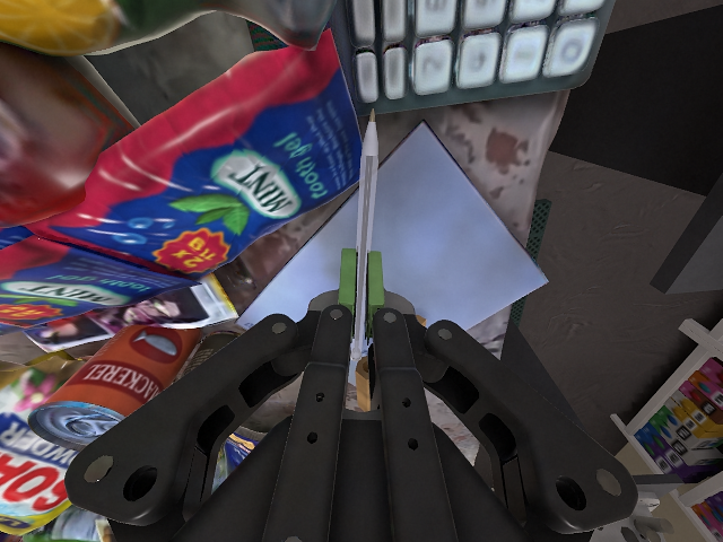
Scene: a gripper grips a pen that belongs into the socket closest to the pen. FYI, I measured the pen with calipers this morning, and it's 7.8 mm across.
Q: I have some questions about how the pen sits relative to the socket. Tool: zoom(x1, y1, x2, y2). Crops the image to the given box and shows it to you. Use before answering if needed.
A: zoom(290, 300, 410, 420)
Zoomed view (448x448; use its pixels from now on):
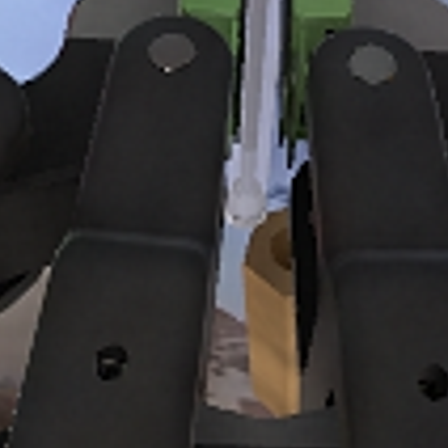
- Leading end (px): [244, 212]
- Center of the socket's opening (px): [297, 247]
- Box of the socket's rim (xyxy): [270, 224, 323, 272]
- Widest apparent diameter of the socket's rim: 53 px
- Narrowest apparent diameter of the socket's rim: 47 px
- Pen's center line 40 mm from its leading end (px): [256, 48]
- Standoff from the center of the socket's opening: 4 mm
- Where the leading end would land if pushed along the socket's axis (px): [246, 227]
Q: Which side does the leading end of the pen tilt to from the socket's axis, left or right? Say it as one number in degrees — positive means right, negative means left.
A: -5
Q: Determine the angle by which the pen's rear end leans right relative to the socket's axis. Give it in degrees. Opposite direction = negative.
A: 5
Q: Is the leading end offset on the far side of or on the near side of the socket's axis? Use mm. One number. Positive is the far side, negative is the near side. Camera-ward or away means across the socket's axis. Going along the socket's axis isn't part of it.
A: 5
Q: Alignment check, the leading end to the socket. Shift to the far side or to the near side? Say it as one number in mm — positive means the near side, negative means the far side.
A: 5
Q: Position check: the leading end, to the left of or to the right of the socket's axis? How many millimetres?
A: Left, 9 mm
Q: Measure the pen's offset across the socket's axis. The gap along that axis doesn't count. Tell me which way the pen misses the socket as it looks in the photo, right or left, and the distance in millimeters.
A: Left, 9 millimeters
